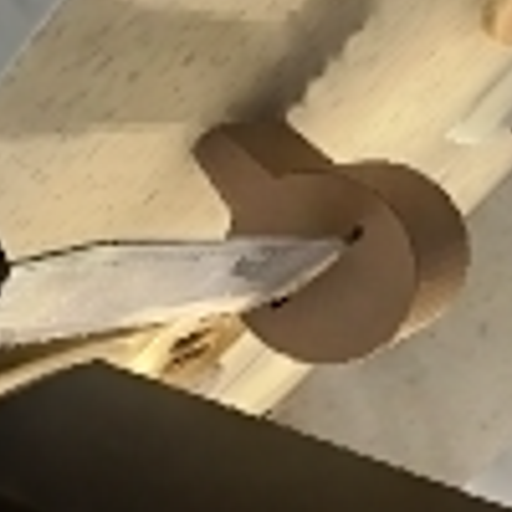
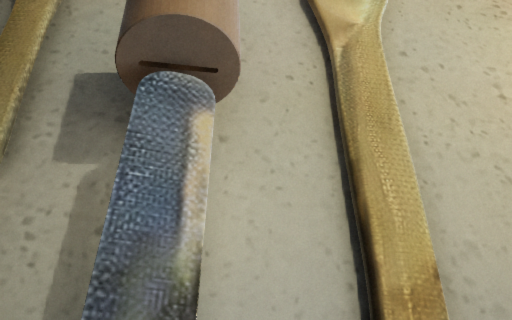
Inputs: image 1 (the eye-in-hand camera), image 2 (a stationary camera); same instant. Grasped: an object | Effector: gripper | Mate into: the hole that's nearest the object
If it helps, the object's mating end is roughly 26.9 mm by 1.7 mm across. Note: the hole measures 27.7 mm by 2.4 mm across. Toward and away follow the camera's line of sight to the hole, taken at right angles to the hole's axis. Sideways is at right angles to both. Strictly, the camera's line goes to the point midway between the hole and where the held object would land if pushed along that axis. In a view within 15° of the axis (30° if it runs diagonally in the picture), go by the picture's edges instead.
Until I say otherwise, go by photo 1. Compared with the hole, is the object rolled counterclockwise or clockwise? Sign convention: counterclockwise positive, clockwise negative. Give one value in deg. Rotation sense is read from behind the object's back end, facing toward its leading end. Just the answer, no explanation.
-5

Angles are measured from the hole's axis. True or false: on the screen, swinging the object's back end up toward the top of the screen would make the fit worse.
True

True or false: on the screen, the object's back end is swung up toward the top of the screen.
True
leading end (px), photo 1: [309, 270]
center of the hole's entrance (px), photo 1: [315, 268]
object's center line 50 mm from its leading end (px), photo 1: [219, 287]
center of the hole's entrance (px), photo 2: [178, 67]
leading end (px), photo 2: [178, 73]
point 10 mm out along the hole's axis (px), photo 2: [177, 86]
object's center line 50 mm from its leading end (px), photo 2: [164, 192]
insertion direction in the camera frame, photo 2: [-0.04, -0.76, 0.65]
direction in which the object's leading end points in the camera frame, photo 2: [-0.01, -0.78, 0.62]
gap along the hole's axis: 0.33 cm
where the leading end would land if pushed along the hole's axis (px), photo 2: [179, 67]
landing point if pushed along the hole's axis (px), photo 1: [314, 269]

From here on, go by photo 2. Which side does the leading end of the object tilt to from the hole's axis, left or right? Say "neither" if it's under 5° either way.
neither
